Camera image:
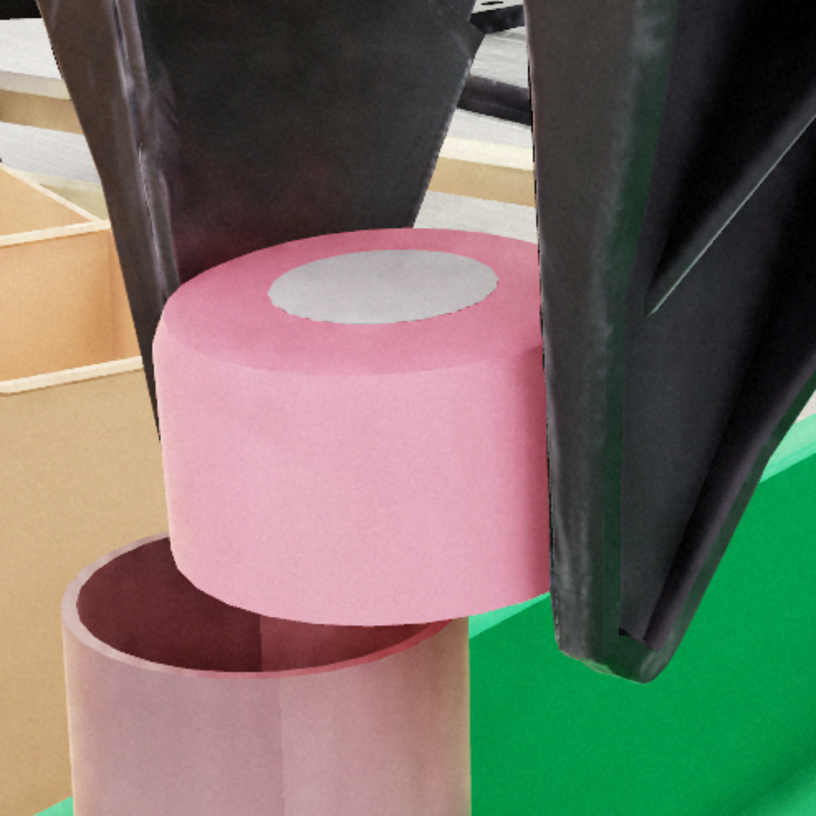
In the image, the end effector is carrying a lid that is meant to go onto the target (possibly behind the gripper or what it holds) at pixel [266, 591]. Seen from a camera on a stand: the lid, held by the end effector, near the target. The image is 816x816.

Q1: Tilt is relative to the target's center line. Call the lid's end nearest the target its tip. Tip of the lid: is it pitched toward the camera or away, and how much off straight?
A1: Away, 1.6°
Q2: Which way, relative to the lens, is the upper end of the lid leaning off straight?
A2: Toward the lens
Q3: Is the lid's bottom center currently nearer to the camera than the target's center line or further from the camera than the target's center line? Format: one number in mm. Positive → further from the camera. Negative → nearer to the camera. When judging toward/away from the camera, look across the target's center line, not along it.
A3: -9
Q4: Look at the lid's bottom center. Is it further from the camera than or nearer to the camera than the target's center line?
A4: Nearer
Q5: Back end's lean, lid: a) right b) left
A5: b
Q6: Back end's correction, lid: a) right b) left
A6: a
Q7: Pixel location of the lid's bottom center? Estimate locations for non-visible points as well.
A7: (398, 525)
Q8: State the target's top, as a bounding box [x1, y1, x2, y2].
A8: [62, 515, 469, 679]
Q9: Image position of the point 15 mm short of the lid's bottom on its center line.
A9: (389, 383)
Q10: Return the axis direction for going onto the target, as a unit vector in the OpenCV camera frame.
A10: [0.00, 0.95, 0.30]
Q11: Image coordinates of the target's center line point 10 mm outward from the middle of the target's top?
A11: (263, 500)
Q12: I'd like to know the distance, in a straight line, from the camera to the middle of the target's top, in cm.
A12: 27.5 cm
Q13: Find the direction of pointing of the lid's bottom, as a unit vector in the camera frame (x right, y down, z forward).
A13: [0.03, 0.94, 0.33]
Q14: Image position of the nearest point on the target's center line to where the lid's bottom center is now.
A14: (263, 497)
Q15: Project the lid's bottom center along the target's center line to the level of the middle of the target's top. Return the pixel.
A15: (400, 622)
